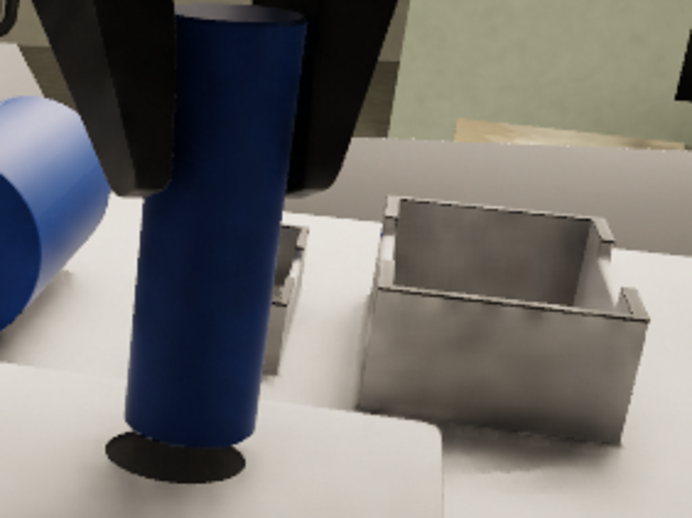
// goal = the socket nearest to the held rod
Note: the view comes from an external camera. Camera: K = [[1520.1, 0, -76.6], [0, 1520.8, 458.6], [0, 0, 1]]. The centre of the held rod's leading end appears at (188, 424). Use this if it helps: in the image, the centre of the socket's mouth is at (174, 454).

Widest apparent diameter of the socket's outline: 140 px
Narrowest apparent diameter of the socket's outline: 52 px
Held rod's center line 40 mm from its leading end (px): (224, 95)
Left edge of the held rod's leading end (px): (123, 418)
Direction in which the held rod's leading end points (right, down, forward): [-0.03, 0.92, 0.40]
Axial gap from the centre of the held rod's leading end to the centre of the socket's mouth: 2.7 mm
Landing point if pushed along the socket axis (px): (186, 445)
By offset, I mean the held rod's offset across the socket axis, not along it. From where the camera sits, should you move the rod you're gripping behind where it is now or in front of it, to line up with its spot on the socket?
In front
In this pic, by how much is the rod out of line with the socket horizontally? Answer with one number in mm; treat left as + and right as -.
-1.3 mm
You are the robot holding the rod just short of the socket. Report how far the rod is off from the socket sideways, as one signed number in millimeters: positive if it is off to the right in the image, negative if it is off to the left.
+1.3 mm
